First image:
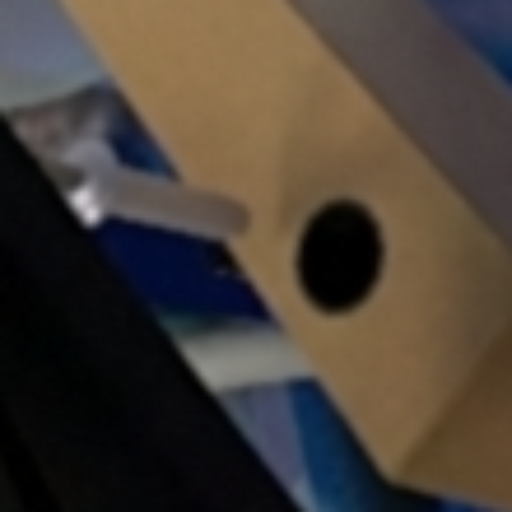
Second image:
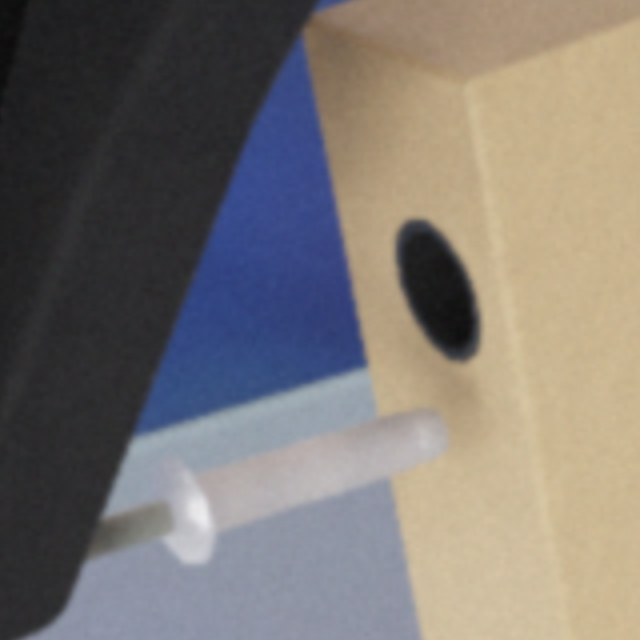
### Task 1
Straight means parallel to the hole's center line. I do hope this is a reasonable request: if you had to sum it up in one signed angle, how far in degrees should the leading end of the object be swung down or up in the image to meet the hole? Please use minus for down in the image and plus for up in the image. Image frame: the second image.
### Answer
+4.5°

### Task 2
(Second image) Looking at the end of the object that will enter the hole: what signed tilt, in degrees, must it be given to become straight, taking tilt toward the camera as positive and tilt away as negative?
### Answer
4.2°

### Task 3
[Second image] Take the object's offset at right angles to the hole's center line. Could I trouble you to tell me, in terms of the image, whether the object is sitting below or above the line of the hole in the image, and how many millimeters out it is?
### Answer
Below, 7 mm

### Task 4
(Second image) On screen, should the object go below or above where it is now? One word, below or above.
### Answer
above

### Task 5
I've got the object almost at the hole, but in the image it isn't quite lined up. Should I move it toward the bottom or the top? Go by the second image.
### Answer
top
